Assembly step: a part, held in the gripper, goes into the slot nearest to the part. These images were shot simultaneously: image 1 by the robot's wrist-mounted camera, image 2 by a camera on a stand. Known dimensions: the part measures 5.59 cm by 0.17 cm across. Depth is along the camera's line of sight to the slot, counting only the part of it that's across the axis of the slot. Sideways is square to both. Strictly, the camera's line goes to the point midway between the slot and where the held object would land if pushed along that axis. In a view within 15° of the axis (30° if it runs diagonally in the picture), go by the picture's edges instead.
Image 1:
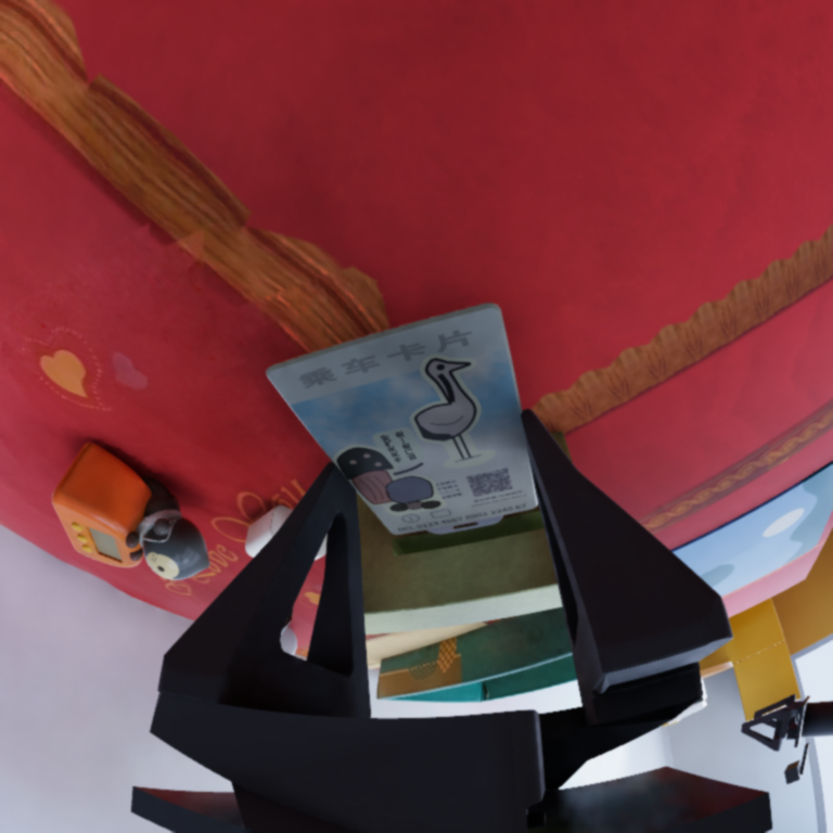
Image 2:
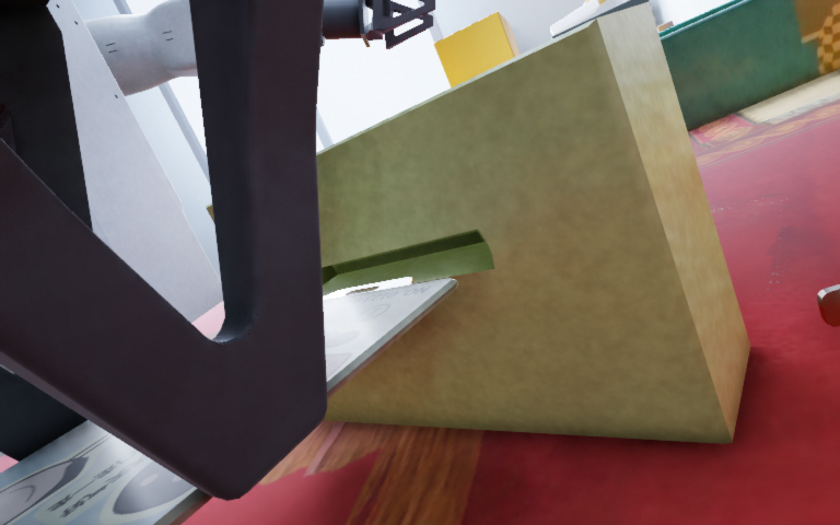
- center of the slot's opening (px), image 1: (469, 534)
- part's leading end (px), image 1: (467, 528)
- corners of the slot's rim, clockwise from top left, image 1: (392, 539), (547, 509), (551, 526), (392, 556)
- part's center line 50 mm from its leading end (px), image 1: (431, 455)
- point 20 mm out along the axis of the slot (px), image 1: (457, 509)
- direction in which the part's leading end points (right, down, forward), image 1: [0.30, 0.63, 0.71]
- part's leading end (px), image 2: (373, 284)
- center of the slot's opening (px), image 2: (368, 274)
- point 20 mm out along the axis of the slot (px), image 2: (300, 322)
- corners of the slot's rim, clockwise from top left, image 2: (276, 278), (481, 228), (497, 268), (290, 305)
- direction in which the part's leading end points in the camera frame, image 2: [0.56, -0.40, 0.73]
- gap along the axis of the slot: 0 mm
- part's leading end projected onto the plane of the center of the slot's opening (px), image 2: (373, 284)
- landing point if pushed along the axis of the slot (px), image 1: (467, 529)
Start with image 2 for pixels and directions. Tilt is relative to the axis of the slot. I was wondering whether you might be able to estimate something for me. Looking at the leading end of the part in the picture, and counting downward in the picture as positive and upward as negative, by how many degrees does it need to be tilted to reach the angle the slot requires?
-2°
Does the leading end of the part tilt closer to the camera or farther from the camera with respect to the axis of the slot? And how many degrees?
farther, 1°
